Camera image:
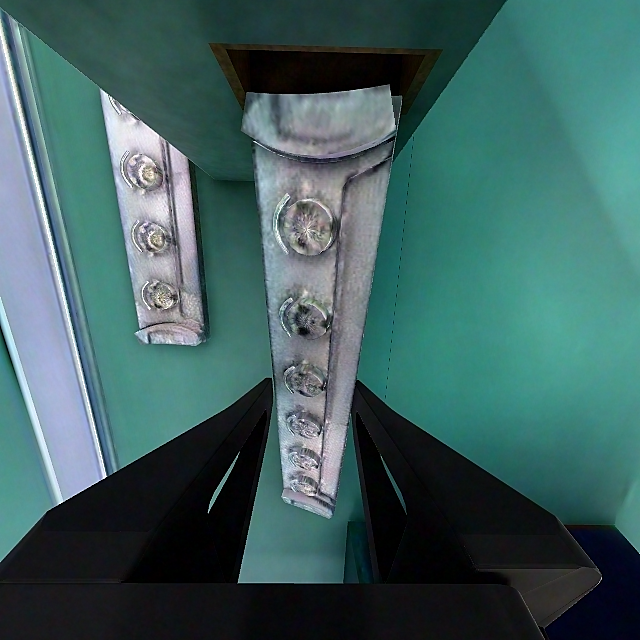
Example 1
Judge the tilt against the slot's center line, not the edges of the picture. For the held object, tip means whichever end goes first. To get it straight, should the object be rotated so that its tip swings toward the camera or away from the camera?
Away from the camera
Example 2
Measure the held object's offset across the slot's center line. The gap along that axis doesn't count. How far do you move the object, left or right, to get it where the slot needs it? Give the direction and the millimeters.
0.8 mm right
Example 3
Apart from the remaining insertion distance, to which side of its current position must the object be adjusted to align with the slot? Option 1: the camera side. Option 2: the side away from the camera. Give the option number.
2
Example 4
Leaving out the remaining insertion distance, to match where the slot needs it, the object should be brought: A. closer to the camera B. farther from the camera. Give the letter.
B
